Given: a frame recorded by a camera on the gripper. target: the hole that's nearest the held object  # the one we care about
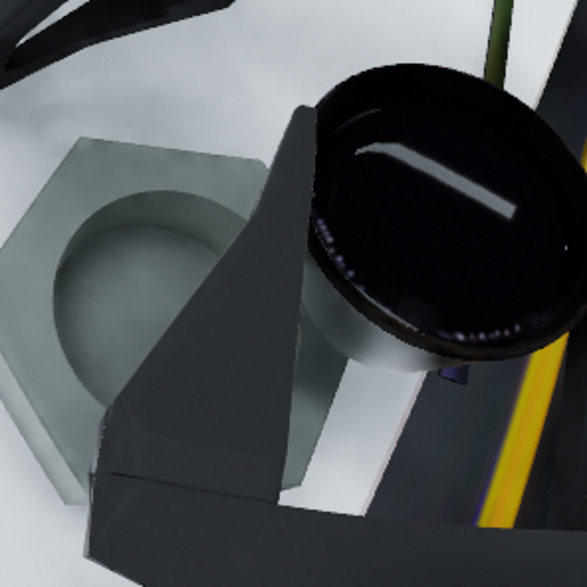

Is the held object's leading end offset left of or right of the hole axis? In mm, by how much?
40 mm right
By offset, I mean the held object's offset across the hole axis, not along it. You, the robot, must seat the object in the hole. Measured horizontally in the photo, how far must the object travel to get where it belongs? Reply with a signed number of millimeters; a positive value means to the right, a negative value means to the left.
-40 mm
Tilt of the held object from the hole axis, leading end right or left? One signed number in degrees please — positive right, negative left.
10
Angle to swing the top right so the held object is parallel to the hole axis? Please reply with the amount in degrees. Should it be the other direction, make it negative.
10
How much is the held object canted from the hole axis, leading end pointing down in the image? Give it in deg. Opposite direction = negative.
4
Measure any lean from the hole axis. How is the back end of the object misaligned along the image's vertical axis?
Tilted up
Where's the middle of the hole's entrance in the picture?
(182, 309)
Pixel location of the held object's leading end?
(389, 285)
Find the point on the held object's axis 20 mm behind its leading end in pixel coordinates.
(422, 245)
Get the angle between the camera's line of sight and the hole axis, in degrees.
24
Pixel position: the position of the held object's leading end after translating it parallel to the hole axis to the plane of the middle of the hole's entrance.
(336, 320)
